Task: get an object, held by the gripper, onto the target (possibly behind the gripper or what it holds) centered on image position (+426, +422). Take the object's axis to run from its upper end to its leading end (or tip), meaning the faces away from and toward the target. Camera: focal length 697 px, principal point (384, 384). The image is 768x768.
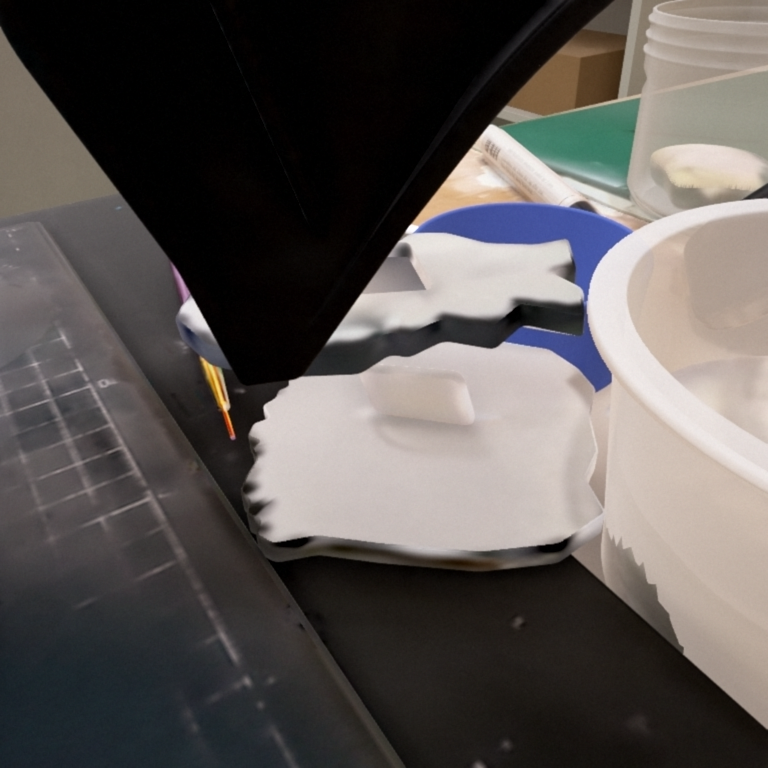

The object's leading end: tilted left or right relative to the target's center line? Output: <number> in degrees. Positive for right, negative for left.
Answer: 5.0

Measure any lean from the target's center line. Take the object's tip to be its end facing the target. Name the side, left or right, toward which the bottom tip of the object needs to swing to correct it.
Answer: left

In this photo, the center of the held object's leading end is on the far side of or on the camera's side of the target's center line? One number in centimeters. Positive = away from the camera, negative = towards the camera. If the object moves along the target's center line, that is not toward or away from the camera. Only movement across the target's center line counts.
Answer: 0.10

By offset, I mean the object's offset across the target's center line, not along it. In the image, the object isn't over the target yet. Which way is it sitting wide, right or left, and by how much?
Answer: Left, 9.6 mm

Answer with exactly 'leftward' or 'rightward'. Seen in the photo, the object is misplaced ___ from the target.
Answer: leftward

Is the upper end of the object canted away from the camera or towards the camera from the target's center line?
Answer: towards

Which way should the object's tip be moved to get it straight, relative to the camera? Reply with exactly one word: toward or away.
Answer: toward
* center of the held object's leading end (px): (381, 307)
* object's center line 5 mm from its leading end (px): (378, 286)
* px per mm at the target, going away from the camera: 2.7
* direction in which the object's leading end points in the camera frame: [0.12, 0.79, 0.60]
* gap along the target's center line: 3.05 cm
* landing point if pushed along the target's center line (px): (385, 420)
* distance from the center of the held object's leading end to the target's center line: 0.97 cm
